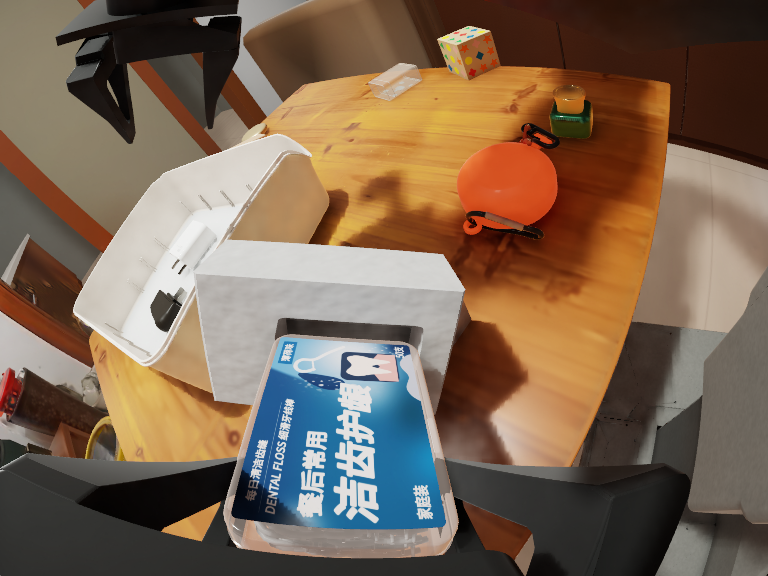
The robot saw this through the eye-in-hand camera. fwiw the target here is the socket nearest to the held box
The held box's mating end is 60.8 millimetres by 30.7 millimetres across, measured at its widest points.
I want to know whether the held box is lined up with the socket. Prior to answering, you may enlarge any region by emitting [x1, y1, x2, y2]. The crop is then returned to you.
[120, 206, 490, 576]
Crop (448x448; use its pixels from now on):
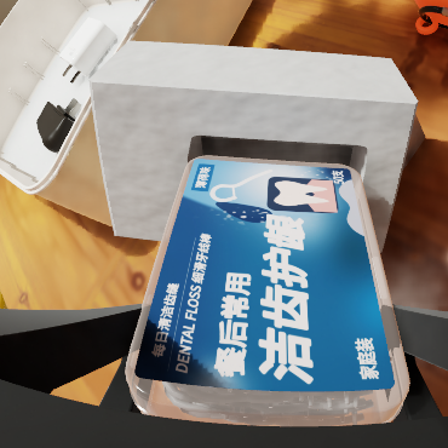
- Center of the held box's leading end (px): (271, 191)
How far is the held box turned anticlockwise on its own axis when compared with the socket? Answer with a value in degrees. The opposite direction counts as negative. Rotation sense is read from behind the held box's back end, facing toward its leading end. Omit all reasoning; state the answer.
0
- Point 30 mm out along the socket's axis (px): (274, 237)
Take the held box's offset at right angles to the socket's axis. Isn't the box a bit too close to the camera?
No
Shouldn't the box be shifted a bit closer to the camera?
Yes
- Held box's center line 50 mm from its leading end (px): (268, 301)
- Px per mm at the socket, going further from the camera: 2.3
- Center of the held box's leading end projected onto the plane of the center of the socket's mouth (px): (271, 189)
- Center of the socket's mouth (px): (275, 180)
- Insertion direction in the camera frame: [-0.07, -0.42, 0.90]
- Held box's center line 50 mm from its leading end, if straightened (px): (267, 300)
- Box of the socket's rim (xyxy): [186, 134, 369, 219]
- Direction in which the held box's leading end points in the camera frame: [-0.07, -0.43, 0.90]
